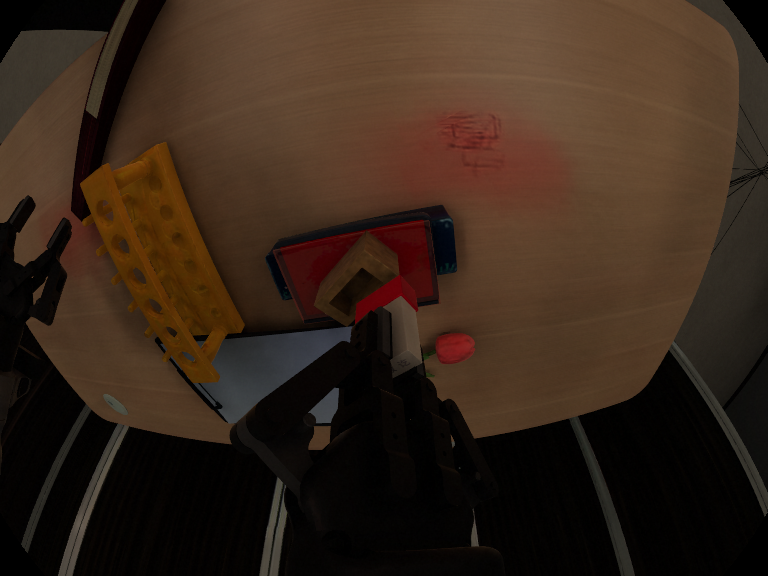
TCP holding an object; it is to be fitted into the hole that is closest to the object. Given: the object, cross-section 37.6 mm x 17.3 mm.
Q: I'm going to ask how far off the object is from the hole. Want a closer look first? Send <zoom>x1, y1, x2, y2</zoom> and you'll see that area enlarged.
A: <zoom>300, 180, 480, 360</zoom>
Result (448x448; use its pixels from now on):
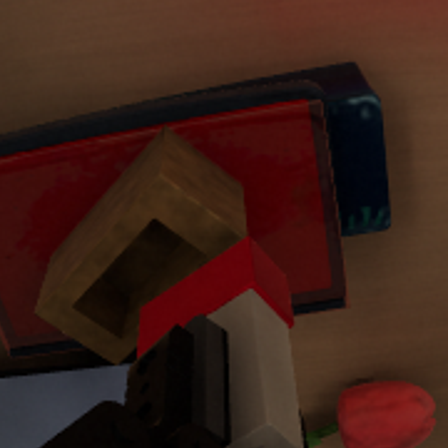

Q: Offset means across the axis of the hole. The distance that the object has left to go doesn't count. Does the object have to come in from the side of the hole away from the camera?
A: No

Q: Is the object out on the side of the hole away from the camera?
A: No

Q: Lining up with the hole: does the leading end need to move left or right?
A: Left

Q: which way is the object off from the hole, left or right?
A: right

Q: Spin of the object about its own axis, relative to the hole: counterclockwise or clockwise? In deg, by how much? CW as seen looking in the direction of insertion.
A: Clockwise, 11°

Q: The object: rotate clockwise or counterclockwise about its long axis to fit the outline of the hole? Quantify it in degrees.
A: Counterclockwise, 11°
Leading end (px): (212, 292)
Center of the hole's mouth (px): (137, 282)
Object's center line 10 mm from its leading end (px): (213, 314)
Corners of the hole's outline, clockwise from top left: (154, 217), (207, 256), (122, 340), (71, 307)
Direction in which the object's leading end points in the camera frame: [-0.02, -0.57, 0.82]
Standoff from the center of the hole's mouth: 10.0 mm
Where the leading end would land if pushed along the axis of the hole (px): (212, 271)
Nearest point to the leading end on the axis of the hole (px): (134, 302)
